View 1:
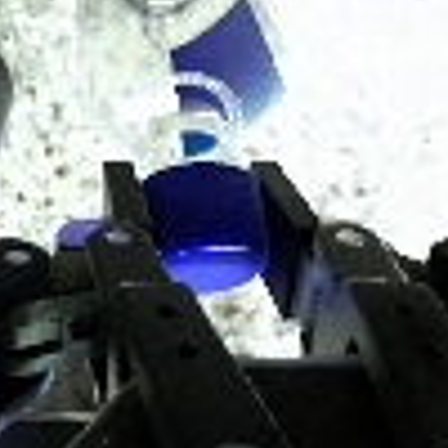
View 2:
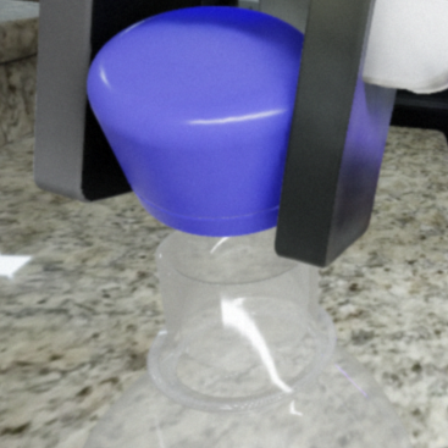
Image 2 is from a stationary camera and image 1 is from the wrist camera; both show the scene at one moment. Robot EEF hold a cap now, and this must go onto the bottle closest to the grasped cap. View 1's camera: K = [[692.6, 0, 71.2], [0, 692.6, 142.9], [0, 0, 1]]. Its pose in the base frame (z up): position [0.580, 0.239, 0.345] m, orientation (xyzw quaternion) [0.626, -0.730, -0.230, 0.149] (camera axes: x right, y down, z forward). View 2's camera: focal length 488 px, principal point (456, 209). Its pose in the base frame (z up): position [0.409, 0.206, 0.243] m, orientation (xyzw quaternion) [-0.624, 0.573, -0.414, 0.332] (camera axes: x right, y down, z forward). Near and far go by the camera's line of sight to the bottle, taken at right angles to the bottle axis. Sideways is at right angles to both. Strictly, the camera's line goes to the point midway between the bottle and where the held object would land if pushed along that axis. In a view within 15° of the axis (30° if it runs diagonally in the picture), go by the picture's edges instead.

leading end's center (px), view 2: (240, 162)
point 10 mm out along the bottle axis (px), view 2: (238, 192)
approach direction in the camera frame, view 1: [0.07, -0.52, 0.85]
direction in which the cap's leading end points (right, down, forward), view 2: [-0.13, 0.63, 0.76]
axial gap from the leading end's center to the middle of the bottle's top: 14.5 mm
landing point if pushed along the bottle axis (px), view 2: (245, 240)
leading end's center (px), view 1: (193, 195)
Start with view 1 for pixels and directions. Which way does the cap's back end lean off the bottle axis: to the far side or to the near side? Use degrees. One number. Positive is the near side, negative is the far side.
-24
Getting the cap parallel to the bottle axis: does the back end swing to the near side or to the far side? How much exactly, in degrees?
near side, 24°
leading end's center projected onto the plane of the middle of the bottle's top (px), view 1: (188, 161)
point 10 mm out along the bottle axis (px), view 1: (193, 190)
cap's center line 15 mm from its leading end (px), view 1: (200, 254)
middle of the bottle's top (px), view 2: (241, 245)
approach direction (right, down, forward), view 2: [-0.14, 0.89, 0.44]
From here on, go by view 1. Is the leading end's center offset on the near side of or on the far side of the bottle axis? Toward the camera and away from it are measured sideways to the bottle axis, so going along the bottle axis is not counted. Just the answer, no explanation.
near side
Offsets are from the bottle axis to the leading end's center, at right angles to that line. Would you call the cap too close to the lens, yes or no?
Yes
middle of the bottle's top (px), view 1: (189, 167)
